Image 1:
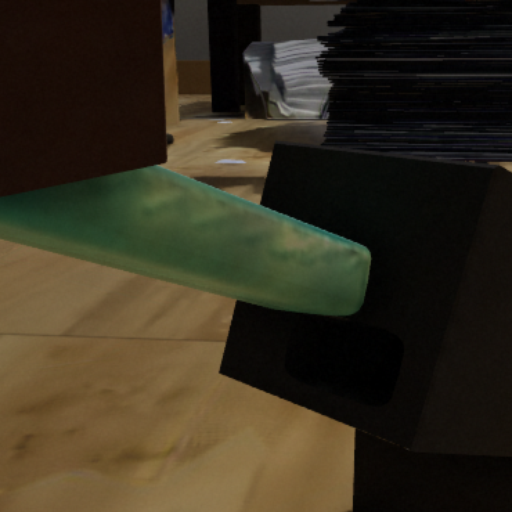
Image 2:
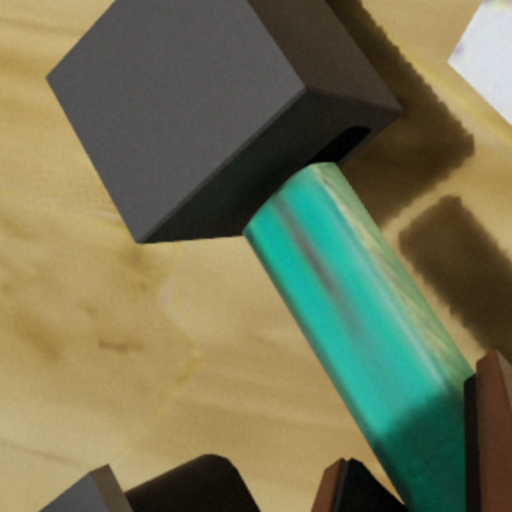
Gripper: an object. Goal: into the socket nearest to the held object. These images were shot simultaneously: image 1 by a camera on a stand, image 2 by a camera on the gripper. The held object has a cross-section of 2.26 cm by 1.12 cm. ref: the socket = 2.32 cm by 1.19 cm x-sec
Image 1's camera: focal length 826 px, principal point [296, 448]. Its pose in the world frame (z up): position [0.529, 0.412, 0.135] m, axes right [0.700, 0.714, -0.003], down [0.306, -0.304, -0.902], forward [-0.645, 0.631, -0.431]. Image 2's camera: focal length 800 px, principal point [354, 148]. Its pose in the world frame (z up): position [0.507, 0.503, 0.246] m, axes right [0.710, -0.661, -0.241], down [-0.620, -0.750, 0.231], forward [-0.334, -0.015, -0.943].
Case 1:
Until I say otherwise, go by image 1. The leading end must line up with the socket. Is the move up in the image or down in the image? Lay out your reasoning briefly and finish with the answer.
Leading end at [316, 279], socket at [340, 356]
Gap along the axis ≈ 3.2 mm
Pushed straight in, it lands at [330, 282]
Its miss has a component of 69.7 px up in the image
Scale that way ≈ 6.46 px/mm
Offset = 69.7 / 6.46 = 10.8 mm
So: Down
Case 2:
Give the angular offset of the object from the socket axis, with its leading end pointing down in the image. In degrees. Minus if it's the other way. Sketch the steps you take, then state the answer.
Leading end at [316, 279]
30 mm back along its center line: [167, 231]
If it were straight, that would be at [164, 236]
The difference has a component of 5.1 px up in the image
At about 7.98 px/mm, that's 5.1 / 7.98 = 0.6 mm
Its tail end leans asin(0.6 / 30) = 1° that way, so its leading end points down in the image
So: 1
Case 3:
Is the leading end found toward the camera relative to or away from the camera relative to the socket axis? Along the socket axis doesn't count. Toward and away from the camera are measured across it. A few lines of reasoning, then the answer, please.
Image 1: leading end at [316, 279], socket at [340, 356]
Image 2: leading end at [284, 191], socket at [323, 161]
Let g be the gap along the axis, d the offset away from image 1's camera, and s the offset downward in image 1
s ≈ -10.8 mm
In image 1 it looks 5.8 mm out along the axis: 0.64 g + 0.77 d + 0.05 s = 5.8
In image 2 it looks 0.6 mm out along the axis: 0.95 g + 0.14 d + 0.29 s = 0.6
Solving: g = 3.1 mm, d = 5.7 mm
So: Away
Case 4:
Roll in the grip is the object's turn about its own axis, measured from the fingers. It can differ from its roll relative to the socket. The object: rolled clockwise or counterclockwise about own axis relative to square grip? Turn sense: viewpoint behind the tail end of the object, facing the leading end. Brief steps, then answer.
Across its leading end, its midline runs from [310, 313] to [323, 244]
Square in the fingers, that would run from [305, 312] to [328, 245]
So it's rolled about 11° counterclockwise
So: Counterclockwise
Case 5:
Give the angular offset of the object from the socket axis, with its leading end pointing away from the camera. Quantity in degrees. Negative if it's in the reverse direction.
1
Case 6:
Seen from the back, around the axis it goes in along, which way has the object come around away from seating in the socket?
Counterclockwise
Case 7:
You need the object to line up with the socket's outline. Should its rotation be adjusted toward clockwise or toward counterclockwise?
It should be adjusted toward clockwise.
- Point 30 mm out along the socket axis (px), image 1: [193, 330]
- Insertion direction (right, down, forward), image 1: [0.67, 0.03, 0.74]
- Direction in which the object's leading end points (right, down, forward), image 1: [0.66, 0.05, 0.75]
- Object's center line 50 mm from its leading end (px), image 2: [428, 420]
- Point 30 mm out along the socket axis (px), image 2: [404, 284]
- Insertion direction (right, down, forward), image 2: [-0.54, -0.78, 0.32]
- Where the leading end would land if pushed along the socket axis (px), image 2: [276, 178]
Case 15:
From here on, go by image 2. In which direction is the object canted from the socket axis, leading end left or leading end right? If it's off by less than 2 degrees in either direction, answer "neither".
neither
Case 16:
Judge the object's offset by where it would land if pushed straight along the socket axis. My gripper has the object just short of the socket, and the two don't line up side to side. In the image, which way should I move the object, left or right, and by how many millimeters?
Right, 9.8 mm
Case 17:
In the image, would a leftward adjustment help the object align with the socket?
No
